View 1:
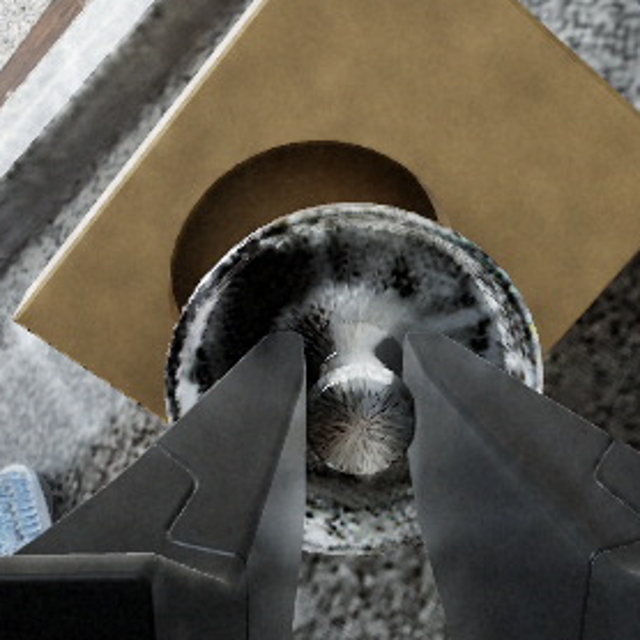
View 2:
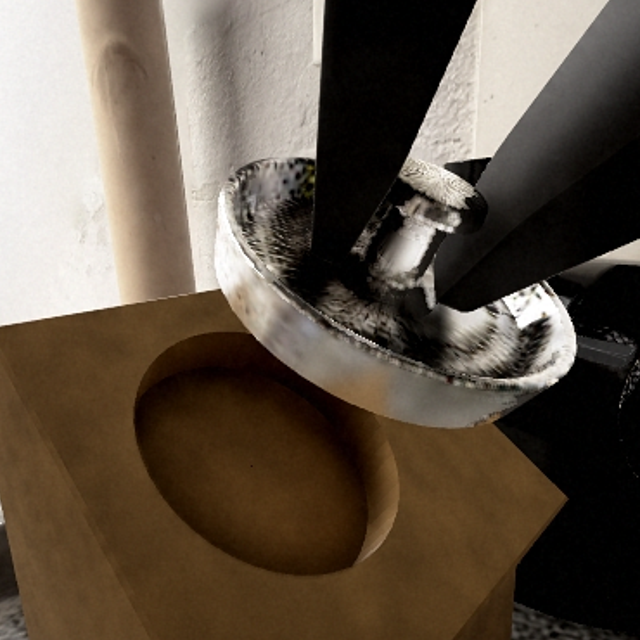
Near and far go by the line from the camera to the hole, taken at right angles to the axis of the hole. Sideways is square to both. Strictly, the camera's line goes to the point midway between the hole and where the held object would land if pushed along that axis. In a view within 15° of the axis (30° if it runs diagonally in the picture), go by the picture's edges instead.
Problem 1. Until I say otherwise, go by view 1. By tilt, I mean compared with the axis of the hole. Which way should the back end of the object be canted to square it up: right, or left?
It should be canted right.

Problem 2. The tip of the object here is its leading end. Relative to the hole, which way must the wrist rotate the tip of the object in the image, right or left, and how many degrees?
Left, 5 degrees

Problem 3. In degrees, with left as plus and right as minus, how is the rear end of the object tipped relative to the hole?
+5°
